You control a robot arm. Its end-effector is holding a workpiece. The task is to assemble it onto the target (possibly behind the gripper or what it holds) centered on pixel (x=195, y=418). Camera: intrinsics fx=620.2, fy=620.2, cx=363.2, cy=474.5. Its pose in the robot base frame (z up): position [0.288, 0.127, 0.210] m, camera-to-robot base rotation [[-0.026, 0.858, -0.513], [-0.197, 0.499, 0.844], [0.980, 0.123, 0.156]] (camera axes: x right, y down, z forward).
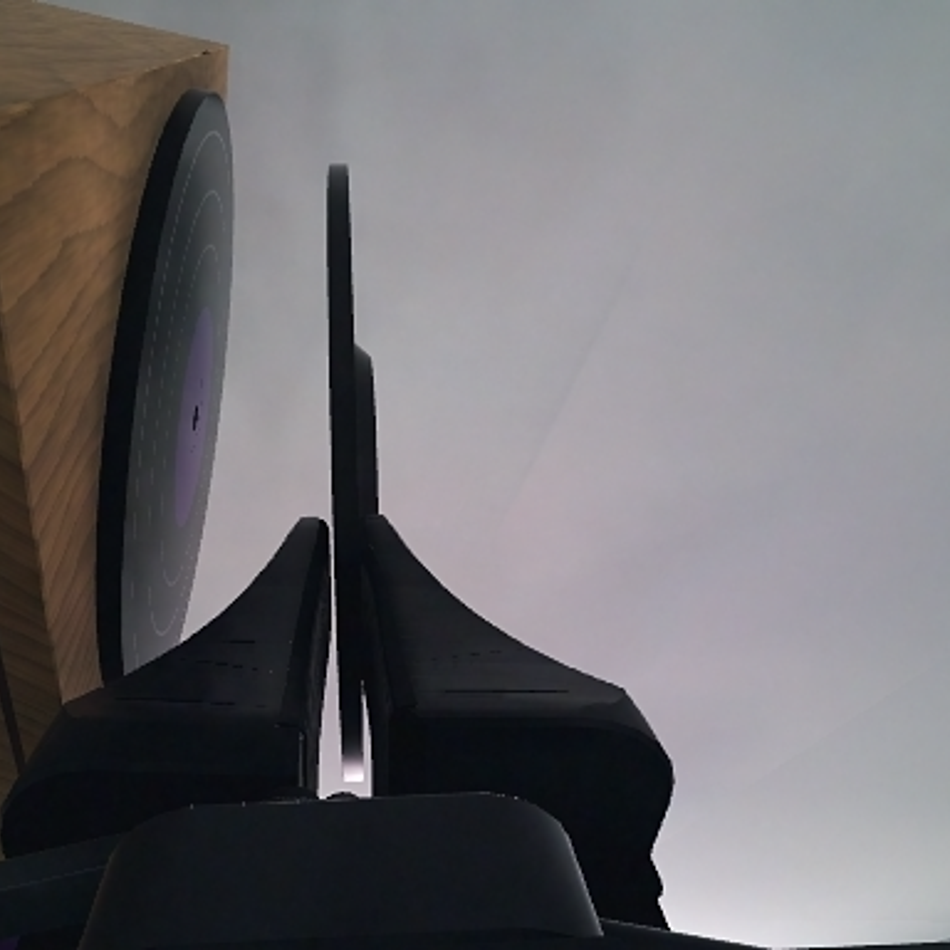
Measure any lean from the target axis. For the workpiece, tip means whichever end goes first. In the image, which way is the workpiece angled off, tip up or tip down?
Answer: Tip down

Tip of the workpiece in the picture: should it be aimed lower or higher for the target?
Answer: higher

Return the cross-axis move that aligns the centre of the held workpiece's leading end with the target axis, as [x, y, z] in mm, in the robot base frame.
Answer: [-9.6, -3.0, 0.0]

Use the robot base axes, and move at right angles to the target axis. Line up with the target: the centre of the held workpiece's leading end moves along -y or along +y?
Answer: -y

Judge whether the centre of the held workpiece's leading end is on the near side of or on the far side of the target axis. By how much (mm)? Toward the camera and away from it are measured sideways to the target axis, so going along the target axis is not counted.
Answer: Hard to tell from this view: somewhere between 9.0 mm to the near side and 13.0 mm to the far side. I'd look again from closer, or from another side.

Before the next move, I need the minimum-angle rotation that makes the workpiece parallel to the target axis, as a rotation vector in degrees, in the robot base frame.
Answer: [-11, 3, 0]

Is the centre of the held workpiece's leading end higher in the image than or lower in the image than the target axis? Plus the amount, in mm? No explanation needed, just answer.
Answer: 9.6 mm lower

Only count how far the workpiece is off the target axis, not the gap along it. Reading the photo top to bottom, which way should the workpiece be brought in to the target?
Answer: Toward the top

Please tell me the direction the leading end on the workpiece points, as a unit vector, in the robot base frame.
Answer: [0.06, 0.19, -0.98]

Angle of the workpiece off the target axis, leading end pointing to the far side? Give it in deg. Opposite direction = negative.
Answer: +7

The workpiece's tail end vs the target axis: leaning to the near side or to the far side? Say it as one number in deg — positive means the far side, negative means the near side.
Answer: -7

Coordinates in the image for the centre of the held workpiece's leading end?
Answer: (339, 473)

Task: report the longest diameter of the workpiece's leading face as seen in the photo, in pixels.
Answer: 615

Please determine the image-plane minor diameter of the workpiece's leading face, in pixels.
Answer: 13

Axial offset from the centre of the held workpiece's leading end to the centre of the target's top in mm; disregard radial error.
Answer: 39.5 mm

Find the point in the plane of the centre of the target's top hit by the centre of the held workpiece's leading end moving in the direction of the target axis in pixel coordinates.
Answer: (190, 454)
